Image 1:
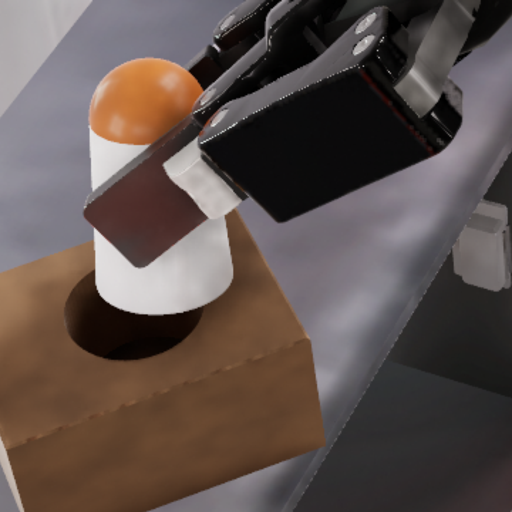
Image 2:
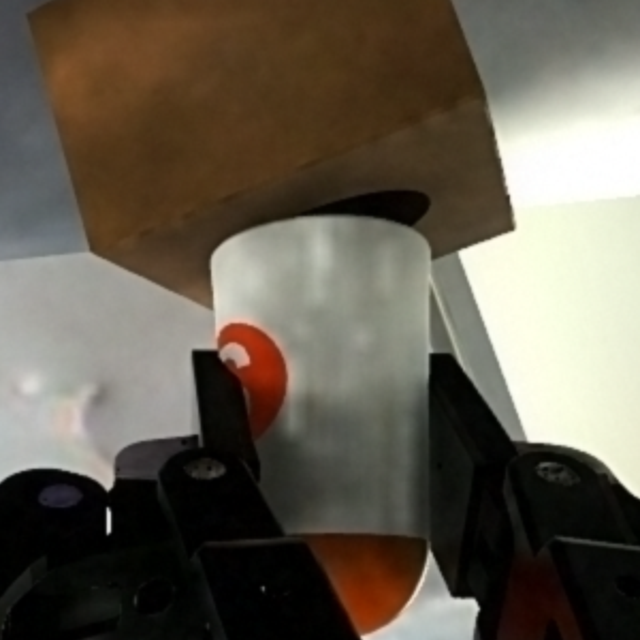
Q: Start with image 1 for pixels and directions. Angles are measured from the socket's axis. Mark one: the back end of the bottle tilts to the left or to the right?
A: right

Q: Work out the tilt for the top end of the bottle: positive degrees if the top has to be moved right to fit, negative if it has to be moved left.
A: -5.5°

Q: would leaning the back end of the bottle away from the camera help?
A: no

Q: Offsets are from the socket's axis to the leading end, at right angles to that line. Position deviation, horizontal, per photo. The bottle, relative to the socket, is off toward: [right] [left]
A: Right

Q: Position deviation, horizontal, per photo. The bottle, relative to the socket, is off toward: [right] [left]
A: Right

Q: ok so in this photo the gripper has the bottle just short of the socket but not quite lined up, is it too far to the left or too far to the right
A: too far to the right

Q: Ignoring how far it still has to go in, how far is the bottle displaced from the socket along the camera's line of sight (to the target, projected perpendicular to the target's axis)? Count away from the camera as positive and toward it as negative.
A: +2.3 mm

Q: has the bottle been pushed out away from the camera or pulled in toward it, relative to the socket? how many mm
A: pushed out away from the camera, 2.3 mm

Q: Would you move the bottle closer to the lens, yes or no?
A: Yes
